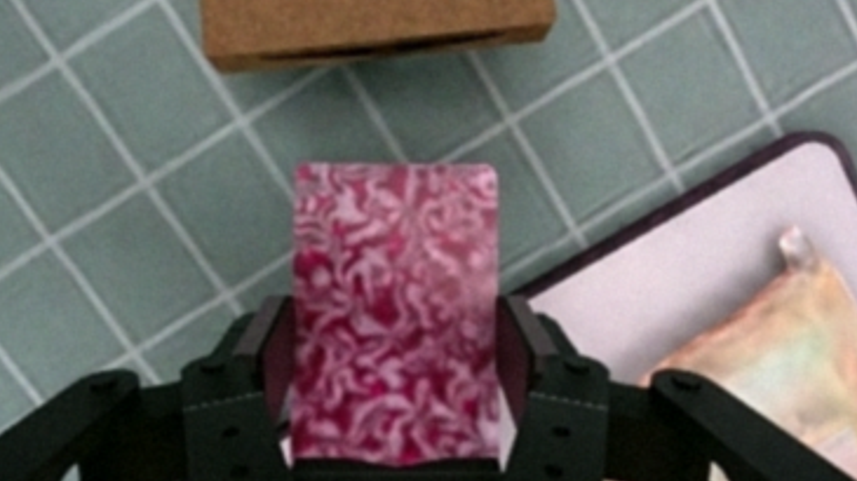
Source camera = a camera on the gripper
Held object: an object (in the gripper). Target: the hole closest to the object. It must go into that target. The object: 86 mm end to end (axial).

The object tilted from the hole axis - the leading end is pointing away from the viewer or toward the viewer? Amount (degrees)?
Toward, 2 degrees

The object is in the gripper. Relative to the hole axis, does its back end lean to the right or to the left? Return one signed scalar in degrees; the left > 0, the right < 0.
6

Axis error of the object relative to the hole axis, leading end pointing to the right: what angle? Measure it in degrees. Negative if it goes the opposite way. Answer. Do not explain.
6

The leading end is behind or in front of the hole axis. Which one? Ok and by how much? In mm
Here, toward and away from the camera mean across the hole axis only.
Behind, 21 mm

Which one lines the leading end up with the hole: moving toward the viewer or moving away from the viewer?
Toward

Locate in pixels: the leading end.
(396, 163)

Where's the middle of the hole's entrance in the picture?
(383, 49)

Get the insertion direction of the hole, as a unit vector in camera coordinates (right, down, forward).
[-0.11, -0.99, 0.12]

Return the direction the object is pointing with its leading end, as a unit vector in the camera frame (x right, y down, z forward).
[0.00, -1.00, 0.09]

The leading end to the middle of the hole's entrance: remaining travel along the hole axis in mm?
25 mm

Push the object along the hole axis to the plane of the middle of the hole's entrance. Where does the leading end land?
(386, 79)

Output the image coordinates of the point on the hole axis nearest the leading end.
(394, 146)
